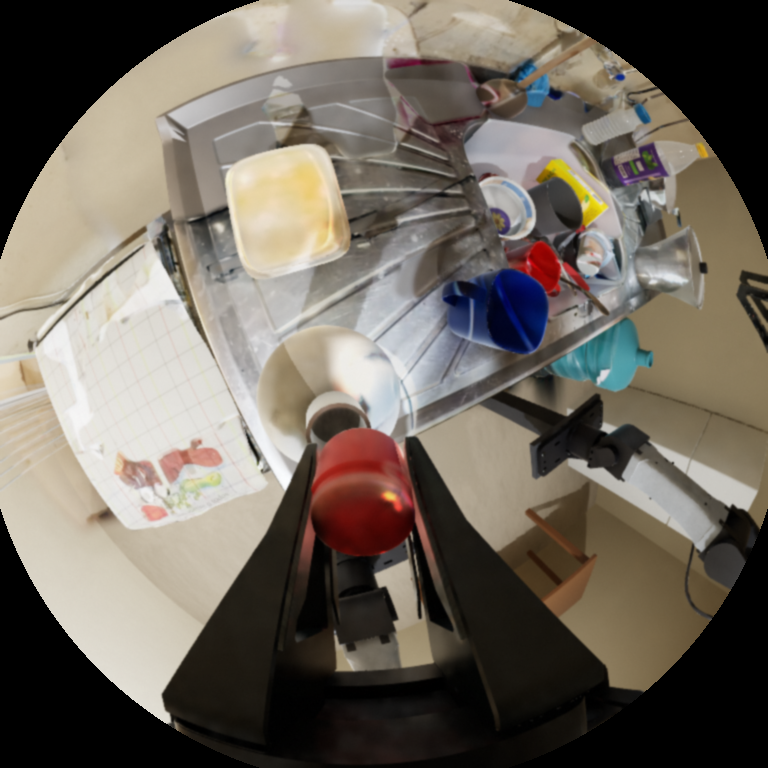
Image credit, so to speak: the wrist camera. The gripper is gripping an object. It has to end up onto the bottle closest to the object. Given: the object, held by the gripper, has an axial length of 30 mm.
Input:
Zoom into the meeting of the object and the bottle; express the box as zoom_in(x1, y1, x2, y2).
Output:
zoom_in(220, 320, 440, 540)
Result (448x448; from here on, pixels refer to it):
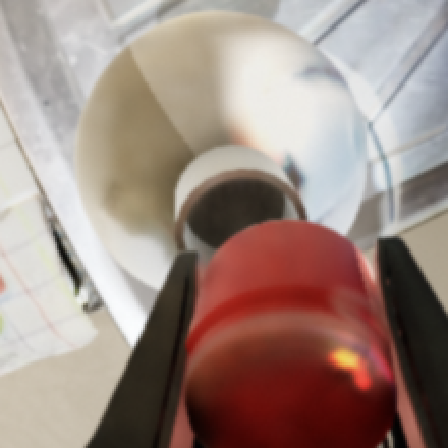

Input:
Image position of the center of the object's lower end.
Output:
(288, 295)

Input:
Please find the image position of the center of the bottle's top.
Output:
(242, 233)

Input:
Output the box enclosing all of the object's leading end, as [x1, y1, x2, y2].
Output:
[202, 215, 375, 363]

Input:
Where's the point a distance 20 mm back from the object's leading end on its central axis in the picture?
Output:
(290, 371)

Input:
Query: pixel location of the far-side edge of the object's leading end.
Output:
(312, 360)

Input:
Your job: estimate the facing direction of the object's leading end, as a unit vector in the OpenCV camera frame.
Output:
[-0.08, -0.24, 0.97]

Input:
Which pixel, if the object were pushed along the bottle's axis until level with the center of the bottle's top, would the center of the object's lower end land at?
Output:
(281, 275)

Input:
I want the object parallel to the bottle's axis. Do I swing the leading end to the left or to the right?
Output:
left

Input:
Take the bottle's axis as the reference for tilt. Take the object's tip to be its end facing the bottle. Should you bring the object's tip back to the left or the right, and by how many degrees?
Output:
The left, 10°

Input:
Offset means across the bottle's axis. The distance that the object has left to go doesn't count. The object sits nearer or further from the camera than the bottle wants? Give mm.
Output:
Further, 10 mm.
